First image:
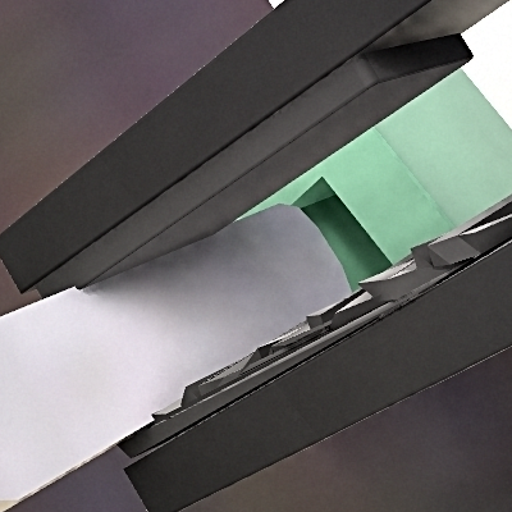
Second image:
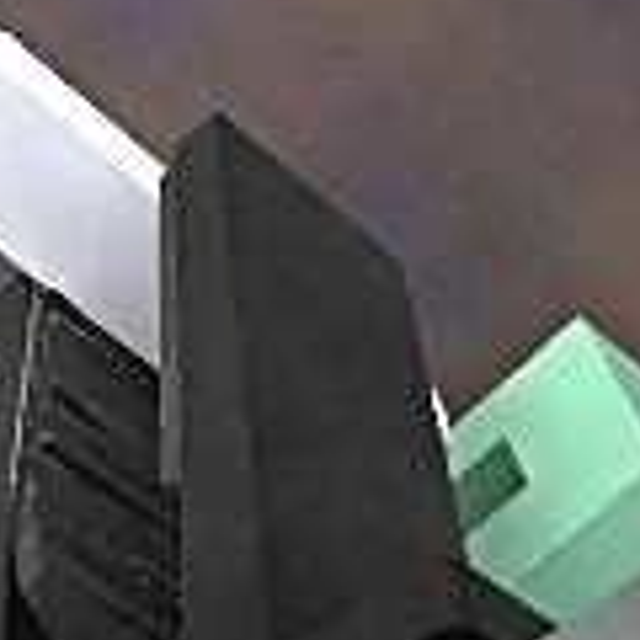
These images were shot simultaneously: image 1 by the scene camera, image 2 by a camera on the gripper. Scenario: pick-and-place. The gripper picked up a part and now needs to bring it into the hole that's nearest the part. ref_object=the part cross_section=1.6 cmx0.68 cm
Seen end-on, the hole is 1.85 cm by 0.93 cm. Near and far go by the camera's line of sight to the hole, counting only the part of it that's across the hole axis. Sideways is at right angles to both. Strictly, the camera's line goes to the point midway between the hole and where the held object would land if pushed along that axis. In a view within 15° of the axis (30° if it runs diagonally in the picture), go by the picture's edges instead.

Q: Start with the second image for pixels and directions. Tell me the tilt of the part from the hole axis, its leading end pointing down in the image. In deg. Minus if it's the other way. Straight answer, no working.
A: 2
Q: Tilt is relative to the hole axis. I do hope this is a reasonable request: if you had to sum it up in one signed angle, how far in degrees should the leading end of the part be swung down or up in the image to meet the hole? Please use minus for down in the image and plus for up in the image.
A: +2°
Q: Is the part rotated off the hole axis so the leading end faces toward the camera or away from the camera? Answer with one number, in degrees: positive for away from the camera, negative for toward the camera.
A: -4
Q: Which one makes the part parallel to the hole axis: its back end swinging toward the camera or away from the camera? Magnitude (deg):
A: 4 degrees toward
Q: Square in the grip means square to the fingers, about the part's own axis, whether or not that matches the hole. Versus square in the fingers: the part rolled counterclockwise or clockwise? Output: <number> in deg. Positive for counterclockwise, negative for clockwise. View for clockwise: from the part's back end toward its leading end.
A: 2
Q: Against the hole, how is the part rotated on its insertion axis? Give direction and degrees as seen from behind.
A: Clockwise 7°
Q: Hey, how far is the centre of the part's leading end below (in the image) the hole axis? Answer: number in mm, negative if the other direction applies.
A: -0.6
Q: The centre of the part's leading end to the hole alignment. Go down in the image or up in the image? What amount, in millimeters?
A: 0.6 mm down
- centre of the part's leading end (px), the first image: [311, 259]
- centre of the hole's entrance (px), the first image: [340, 248]
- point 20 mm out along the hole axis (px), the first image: [277, 278]
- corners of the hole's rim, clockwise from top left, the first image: [277, 217], [322, 176], [406, 281], [359, 320]
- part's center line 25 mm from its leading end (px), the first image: [212, 308]
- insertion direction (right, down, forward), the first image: [0.44, -0.19, 0.88]
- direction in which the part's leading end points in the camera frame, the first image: [0.49, -0.23, 0.84]
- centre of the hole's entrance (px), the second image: [458, 509]
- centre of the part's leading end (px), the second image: [413, 472]
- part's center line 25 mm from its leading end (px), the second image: [261, 353]
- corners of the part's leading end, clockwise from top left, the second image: [368, 484], [453, 421], [461, 459], [373, 523]
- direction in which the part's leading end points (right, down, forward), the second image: [0.70, 0.66, 0.29]
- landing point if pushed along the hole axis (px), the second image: [460, 505]
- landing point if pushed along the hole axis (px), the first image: [336, 247]
